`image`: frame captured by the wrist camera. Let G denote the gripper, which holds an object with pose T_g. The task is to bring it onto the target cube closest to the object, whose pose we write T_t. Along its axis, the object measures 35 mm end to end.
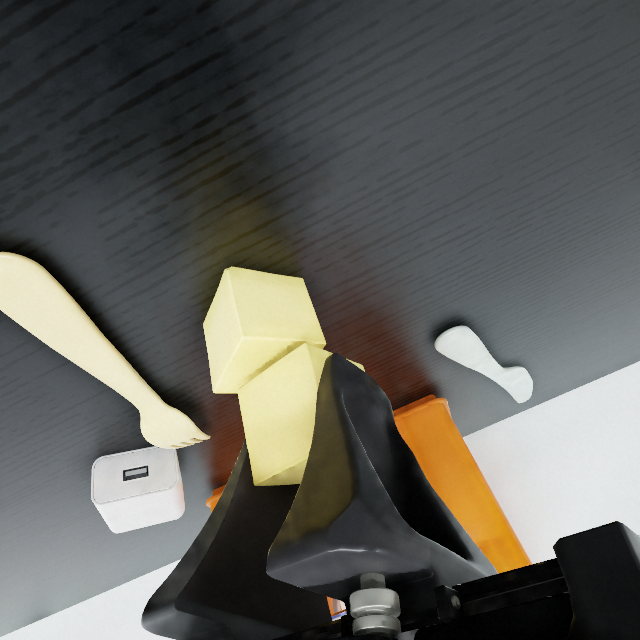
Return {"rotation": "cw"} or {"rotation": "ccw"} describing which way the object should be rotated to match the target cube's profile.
{"rotation": "ccw"}
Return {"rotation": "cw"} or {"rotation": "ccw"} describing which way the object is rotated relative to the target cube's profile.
{"rotation": "cw"}
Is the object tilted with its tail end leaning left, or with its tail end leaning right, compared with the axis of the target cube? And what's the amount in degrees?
3° left
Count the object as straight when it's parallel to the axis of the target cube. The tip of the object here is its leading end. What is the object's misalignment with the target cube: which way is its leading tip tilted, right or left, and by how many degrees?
Right, 3 degrees
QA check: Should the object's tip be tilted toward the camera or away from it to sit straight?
The tip should be tilted 4° away from the camera.
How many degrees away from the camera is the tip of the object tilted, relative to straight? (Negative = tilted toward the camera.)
-4°
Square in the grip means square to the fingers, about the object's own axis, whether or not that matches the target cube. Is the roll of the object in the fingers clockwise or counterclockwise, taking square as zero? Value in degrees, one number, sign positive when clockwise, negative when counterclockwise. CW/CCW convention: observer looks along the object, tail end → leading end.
2
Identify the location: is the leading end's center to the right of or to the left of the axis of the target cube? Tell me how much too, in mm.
10.5 mm right
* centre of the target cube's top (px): (269,369)
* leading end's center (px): (301,376)
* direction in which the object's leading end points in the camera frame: [-0.24, -0.80, 0.56]
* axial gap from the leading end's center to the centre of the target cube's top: 6.8 mm
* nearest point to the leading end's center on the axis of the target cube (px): (273,384)
